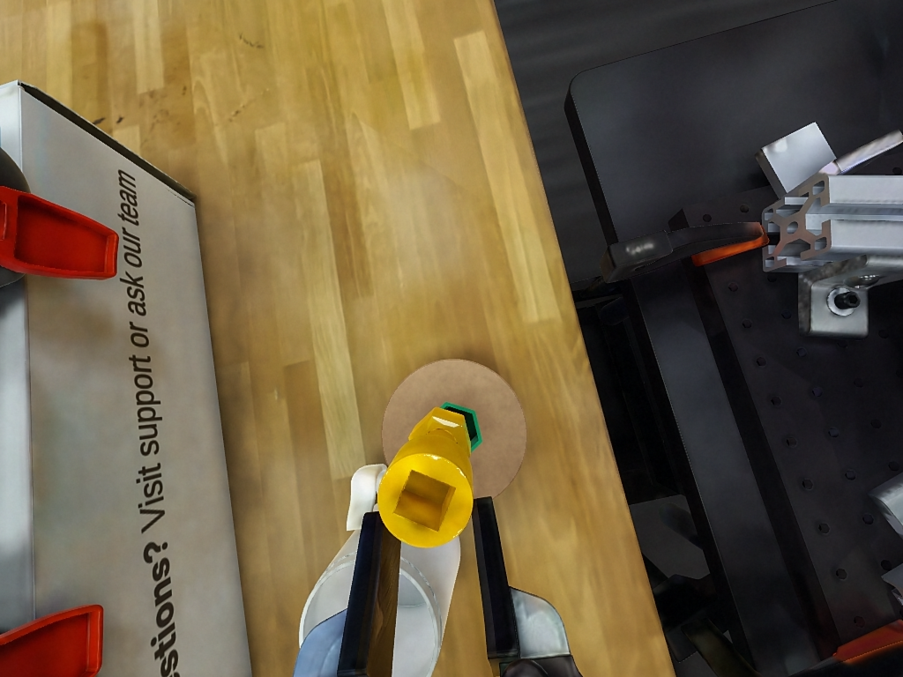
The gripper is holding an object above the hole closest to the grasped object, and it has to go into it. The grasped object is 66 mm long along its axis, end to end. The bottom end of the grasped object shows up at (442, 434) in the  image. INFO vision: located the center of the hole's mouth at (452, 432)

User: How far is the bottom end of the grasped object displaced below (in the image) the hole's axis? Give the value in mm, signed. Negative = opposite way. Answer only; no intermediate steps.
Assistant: -2

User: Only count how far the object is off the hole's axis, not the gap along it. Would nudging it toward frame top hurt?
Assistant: Yes

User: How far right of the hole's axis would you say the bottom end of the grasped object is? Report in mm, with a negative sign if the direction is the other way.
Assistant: -3

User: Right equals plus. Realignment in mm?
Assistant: 3 mm
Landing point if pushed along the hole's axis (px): (447, 429)

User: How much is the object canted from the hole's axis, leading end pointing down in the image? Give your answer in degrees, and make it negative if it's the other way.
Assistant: -9.8
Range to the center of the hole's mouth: 19.8 cm
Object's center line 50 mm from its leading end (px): (431, 478)
